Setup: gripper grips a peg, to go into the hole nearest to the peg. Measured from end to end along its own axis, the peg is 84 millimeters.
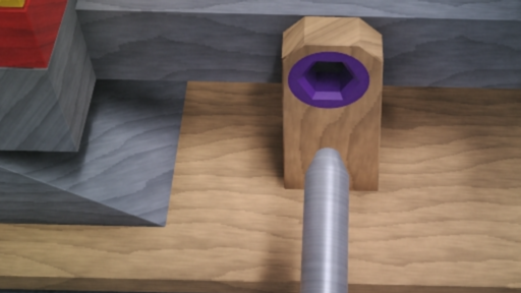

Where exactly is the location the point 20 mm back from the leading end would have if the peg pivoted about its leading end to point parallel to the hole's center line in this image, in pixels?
(327,246)
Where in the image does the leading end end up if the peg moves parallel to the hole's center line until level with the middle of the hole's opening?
(328,57)
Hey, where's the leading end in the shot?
(327,152)
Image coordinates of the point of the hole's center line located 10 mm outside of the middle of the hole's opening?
(328,116)
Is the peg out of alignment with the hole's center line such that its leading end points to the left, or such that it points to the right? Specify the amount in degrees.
right, 1°
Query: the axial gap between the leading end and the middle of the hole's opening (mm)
24.1 mm
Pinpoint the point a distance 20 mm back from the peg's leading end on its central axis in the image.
(324,255)
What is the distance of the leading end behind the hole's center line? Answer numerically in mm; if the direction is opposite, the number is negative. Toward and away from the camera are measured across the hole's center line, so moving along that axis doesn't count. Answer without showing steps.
-6.5
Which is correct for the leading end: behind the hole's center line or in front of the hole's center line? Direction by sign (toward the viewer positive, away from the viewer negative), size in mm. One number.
6.5
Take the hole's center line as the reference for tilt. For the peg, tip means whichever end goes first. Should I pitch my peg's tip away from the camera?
Yes.
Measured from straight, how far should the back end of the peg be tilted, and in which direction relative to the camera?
10°, toward the camera
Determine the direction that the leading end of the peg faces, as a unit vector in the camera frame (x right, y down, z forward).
[0.04, -0.90, 0.43]
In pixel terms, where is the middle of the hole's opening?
(328,80)
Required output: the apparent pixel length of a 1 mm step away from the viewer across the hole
3.3
